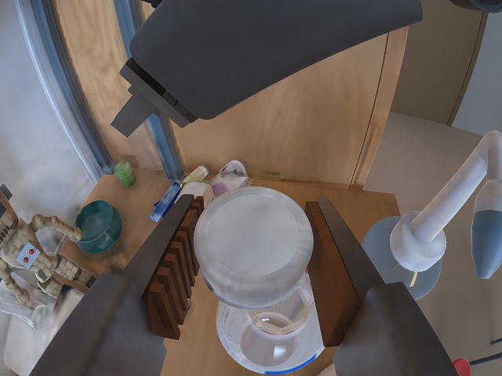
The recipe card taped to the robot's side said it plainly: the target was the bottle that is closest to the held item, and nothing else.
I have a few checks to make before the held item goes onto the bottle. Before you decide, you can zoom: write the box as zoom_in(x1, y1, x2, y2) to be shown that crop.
zoom_in(140, 156, 360, 376)
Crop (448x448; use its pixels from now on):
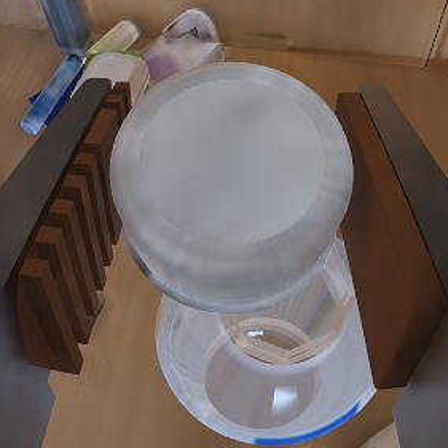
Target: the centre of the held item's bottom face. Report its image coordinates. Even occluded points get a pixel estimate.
(229, 209)
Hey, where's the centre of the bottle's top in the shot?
(287, 291)
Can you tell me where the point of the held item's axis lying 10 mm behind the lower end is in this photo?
(231, 180)
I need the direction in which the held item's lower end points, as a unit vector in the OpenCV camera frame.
[-0.01, 0.61, 0.79]
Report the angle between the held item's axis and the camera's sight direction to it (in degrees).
20.7
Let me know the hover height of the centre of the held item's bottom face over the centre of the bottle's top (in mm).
21.6
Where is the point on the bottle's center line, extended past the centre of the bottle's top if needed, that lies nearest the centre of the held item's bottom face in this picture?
(299, 249)
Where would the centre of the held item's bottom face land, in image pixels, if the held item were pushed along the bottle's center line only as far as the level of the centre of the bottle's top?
(233, 259)
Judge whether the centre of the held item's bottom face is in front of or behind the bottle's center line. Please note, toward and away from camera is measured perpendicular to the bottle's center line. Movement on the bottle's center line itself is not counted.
behind
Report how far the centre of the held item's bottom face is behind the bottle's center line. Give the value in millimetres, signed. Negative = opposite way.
5.4
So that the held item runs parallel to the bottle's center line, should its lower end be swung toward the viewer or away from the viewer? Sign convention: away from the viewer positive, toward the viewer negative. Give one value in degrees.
-4.3
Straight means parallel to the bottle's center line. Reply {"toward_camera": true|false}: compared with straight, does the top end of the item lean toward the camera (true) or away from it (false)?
{"toward_camera": true}
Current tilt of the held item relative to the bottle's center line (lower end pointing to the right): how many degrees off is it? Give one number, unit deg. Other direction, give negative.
-3.3
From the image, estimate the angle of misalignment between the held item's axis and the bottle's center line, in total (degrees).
5.4
